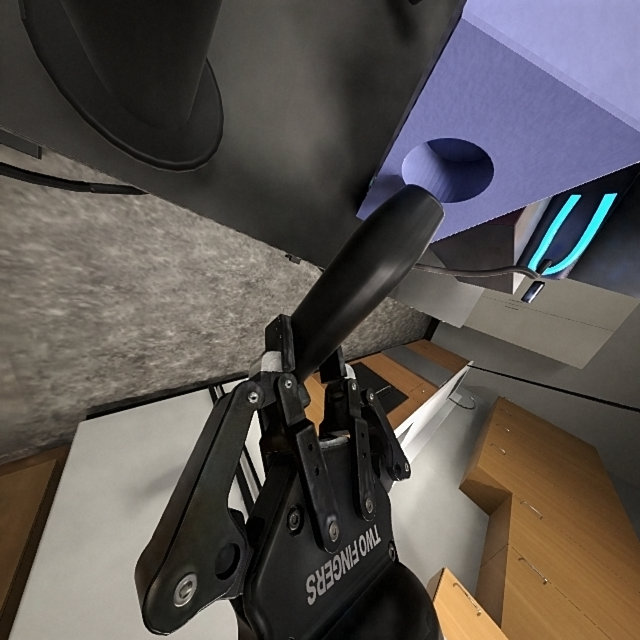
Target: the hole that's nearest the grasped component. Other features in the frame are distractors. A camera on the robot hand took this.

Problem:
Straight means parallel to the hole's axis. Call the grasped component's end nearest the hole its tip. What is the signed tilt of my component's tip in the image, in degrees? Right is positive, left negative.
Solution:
16.7°
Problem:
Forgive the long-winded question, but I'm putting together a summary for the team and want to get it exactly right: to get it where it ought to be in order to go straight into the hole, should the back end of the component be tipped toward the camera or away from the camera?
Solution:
Toward
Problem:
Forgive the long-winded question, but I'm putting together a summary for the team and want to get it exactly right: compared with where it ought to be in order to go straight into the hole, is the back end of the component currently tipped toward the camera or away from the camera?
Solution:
Away
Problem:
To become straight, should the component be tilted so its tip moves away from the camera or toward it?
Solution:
It should be tilted so its tip moves away from the camera.
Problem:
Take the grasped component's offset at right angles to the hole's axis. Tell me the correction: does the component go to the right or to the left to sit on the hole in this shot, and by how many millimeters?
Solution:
To the right, 1.9 millimeters
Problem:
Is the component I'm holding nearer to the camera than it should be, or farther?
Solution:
It's farther than it should be.
